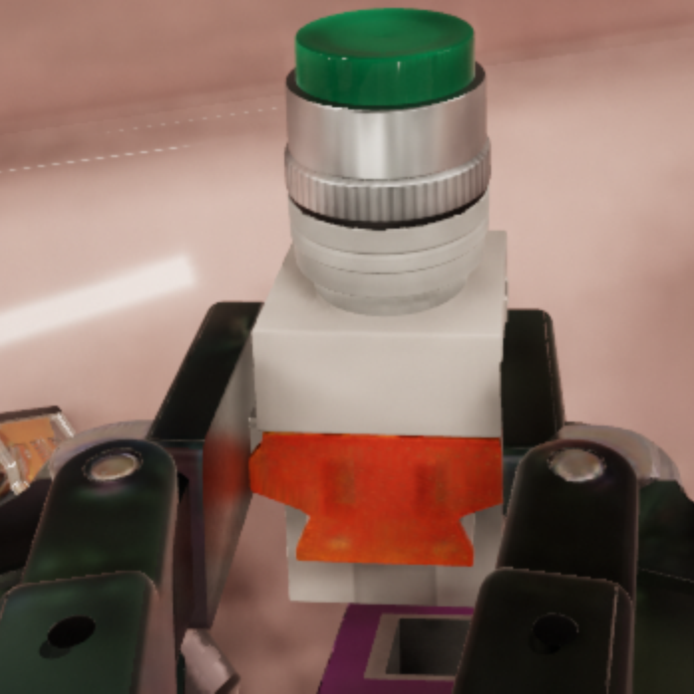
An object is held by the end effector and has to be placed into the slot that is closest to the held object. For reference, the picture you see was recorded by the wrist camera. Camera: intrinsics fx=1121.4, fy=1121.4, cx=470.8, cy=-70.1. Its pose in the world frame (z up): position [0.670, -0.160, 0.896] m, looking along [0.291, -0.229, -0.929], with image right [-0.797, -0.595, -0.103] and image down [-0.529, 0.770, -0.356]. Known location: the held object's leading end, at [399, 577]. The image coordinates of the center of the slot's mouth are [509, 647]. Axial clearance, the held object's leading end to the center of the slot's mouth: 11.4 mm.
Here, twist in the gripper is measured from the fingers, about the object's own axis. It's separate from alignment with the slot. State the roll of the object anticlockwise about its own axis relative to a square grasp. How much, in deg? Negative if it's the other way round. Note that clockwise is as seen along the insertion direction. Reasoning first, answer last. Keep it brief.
Across its leading end, its midline runs from [296, 574] to [504, 581]
Square in the fingers, that would run from [295, 578] to [504, 577]
So it's rolled about 3° clockwise
Answer: -3

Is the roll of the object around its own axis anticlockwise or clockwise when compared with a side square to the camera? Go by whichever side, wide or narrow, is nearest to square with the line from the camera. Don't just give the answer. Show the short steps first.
Across its leading end, its midline runs from [296, 574] to [504, 581]
Square to the camera, that would run from [294, 585] to [503, 570]
So it's rolled about 8° clockwise
Answer: Clockwise

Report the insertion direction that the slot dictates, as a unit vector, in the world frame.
[-0.56, 0.78, -0.29]

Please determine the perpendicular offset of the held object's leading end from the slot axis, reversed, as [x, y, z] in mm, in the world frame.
[-11.7, -10.0, -4.2]

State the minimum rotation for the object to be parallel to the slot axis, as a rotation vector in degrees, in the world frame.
[12, 10, 2]

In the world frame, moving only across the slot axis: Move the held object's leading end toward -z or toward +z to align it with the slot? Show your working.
Move to the right ≈ 15.8 mm, along [-0.78, -0.61, -0.12]
Move further from the camera ≈ 2.4 mm, along [0.27, -0.16, -0.95]
z: 15.8 × -0.12 + 2.4 × -0.95 = -4.2 mm
Answer: -z

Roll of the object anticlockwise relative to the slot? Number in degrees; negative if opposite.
1

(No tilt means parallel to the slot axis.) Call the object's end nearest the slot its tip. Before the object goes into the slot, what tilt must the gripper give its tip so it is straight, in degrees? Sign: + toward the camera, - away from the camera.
+16°

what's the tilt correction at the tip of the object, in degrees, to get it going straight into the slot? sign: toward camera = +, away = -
+16°

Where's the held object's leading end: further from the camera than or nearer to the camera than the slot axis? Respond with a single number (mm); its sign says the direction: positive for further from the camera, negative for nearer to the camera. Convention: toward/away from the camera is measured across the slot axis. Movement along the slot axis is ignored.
-2.4

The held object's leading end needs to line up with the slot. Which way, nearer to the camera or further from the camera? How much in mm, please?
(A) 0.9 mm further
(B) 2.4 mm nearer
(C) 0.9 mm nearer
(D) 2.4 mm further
D

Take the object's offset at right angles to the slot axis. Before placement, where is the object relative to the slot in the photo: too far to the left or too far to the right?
It's too far to the left.

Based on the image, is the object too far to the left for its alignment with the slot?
Yes
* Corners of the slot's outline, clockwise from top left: [399, 618], [625, 623], [632, 680], [384, 674]
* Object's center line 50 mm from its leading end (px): [391, 259]
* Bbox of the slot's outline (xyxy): [384, 618, 632, 680]
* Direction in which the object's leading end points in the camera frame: [0.01, 0.98, 0.20]
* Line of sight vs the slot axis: 62 deg
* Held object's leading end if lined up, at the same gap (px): [508, 566]
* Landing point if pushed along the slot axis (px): [400, 660]
